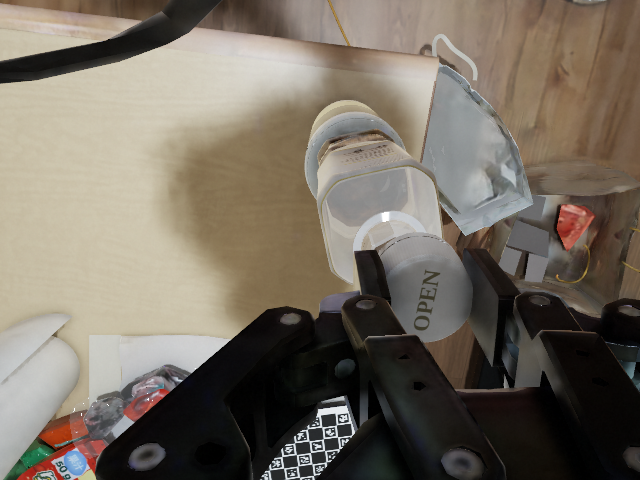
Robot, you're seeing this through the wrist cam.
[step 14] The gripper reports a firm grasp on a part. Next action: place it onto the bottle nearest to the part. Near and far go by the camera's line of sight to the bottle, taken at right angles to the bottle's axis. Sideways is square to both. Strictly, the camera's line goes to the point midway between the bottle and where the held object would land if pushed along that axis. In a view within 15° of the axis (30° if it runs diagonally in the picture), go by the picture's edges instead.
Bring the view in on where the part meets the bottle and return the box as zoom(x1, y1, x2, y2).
zoom(300, 170, 490, 360)
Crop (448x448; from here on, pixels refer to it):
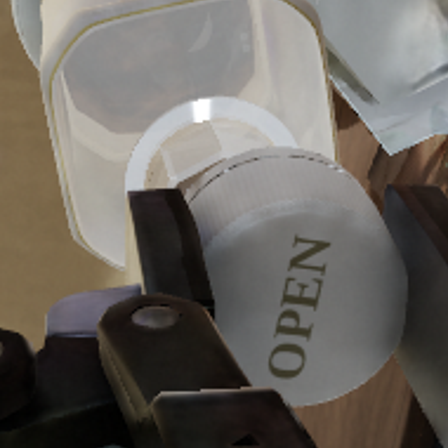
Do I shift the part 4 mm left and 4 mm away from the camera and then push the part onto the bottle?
Yes. It's already straight, so go ahead.
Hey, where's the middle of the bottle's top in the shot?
(230, 223)
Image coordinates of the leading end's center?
(272, 247)
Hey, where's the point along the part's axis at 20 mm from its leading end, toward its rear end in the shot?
(297, 303)
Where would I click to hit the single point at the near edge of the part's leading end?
(231, 155)
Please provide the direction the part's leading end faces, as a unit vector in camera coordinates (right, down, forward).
[0.01, -0.30, 0.95]
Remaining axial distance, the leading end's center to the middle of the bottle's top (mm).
24 mm
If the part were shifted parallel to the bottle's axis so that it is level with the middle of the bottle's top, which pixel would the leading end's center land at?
(246, 194)
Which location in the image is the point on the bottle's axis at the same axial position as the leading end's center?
(254, 280)
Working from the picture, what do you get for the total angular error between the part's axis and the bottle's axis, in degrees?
1°
